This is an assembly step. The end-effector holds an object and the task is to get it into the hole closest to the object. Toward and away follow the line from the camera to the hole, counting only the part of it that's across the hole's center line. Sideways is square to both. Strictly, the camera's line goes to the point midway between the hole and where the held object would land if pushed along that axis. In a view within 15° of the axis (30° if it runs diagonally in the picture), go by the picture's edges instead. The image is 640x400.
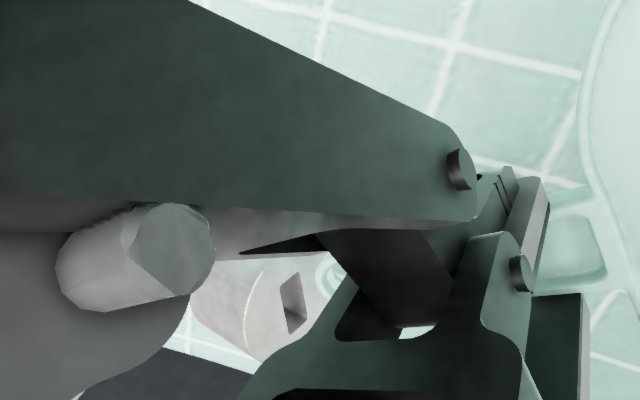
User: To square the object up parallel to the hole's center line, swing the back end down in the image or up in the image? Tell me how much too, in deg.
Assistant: down, 23.5°
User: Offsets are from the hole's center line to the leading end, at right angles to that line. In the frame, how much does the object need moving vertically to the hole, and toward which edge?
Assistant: 10.5 mm, toward the bottom edge
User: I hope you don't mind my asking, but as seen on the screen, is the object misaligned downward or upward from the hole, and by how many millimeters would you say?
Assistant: Upward, 10.5 mm
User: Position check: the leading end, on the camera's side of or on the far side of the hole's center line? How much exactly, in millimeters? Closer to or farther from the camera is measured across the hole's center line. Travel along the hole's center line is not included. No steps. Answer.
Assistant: camera's side, 7.0 mm
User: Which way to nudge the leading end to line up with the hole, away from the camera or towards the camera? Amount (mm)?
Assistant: away, 7.0 mm
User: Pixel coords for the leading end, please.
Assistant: x=322, y=281
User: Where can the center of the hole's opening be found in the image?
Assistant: x=294, y=303
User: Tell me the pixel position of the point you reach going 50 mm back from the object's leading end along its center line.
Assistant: x=472, y=256
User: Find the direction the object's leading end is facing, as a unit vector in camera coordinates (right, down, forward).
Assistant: [-0.75, 0.24, 0.61]
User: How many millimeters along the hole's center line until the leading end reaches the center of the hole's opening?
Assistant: 12.1 mm
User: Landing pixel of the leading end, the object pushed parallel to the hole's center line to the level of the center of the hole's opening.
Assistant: x=295, y=269
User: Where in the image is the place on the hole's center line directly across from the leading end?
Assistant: x=320, y=316
